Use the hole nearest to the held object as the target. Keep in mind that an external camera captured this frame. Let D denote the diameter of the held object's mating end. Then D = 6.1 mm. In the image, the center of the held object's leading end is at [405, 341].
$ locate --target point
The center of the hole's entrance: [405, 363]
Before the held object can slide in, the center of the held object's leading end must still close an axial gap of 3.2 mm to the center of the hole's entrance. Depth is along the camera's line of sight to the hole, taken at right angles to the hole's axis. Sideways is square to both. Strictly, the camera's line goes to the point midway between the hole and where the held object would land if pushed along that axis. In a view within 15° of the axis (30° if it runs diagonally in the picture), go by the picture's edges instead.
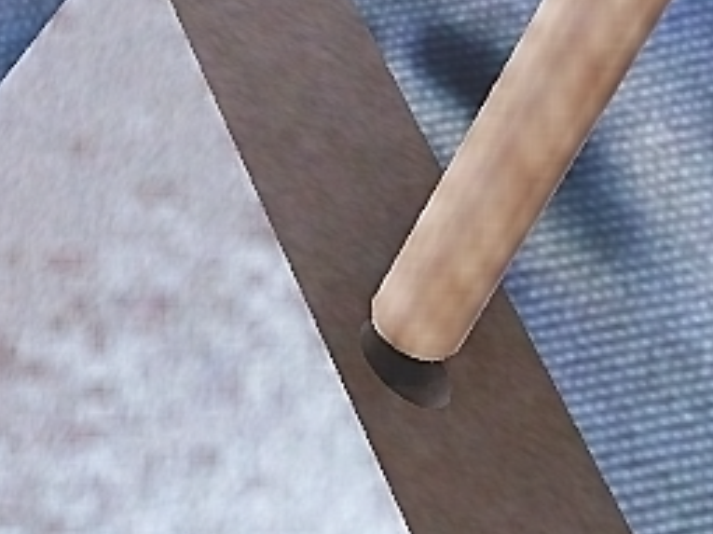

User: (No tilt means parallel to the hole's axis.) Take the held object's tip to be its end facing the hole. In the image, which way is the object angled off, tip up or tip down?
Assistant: Tip down
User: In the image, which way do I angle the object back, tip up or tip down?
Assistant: Tip up
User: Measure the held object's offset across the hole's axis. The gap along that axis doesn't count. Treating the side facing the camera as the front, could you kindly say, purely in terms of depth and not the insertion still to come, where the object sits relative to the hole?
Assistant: In front of it
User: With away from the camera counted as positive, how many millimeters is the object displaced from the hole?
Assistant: -4 mm
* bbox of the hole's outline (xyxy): [359, 318, 451, 409]
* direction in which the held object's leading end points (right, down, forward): [-0.35, 0.83, 0.43]
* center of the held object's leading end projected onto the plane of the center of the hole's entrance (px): [373, 373]
